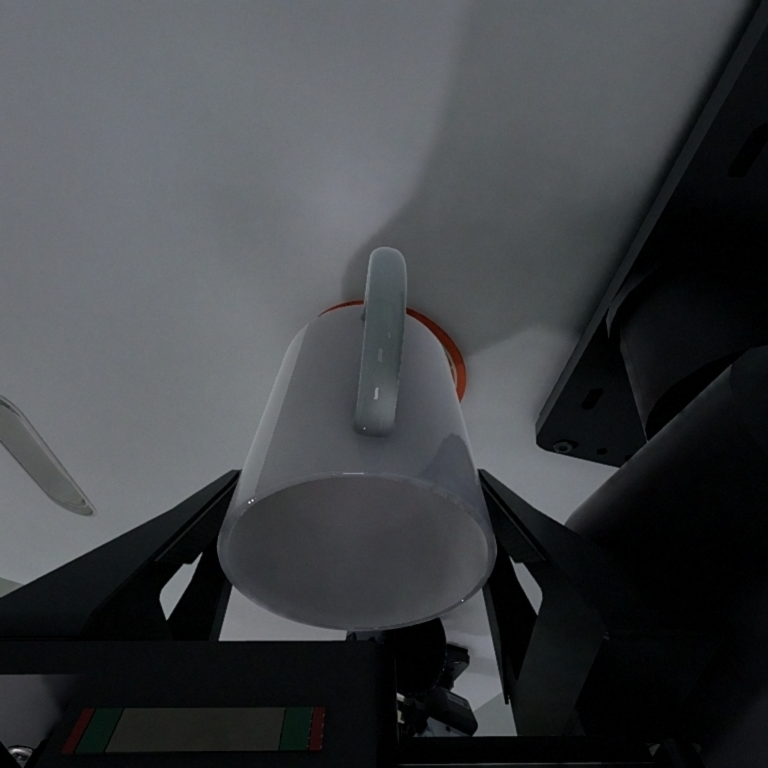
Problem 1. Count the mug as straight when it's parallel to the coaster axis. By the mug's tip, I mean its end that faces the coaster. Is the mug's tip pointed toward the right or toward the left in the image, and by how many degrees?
Toward the left, 11°
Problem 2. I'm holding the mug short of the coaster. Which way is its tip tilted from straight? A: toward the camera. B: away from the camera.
B
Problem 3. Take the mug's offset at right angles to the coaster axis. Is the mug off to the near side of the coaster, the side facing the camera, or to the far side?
near
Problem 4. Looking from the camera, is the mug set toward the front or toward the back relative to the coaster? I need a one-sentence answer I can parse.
It is set toward the front.
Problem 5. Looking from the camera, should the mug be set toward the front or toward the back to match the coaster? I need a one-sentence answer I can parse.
It should be set toward the back.
